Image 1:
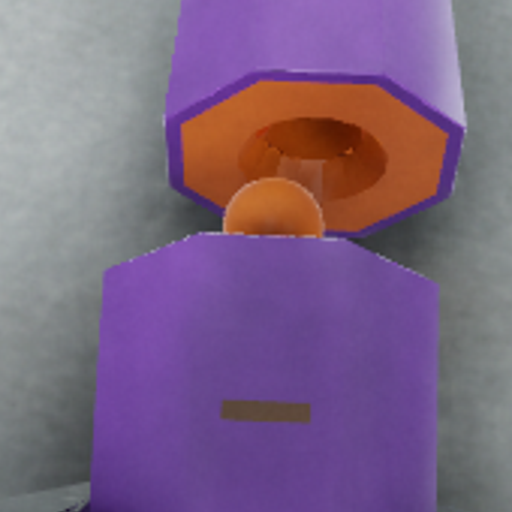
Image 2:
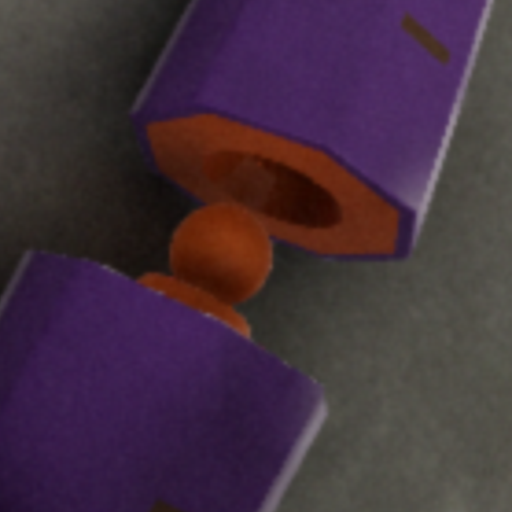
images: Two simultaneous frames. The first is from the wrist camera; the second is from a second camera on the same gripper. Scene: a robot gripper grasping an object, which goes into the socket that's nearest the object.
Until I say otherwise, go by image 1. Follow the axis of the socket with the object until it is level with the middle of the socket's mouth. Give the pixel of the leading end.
(276, 144)
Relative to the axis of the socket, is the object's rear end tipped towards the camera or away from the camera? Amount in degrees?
4° away
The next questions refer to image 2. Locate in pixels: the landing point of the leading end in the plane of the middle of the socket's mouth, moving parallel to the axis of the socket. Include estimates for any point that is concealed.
(262, 168)
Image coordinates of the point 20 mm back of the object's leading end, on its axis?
(158, 374)
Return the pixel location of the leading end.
(243, 211)
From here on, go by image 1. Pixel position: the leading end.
(275, 183)
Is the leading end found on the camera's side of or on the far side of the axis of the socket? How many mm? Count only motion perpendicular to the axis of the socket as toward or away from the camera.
3 mm to the camera's side
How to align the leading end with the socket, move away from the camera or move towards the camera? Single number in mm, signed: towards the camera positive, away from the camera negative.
-3
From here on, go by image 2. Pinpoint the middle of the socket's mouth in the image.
(272, 189)
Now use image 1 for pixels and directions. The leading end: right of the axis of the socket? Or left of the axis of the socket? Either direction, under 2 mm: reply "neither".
Left
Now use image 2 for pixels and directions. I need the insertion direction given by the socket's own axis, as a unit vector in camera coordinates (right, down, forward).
[0.43, -0.80, 0.42]
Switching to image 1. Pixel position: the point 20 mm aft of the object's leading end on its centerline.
(268, 347)
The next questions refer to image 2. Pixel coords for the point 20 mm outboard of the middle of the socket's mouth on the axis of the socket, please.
(200, 347)
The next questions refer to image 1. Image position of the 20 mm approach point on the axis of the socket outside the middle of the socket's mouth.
(310, 311)
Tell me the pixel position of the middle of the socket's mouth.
(312, 160)
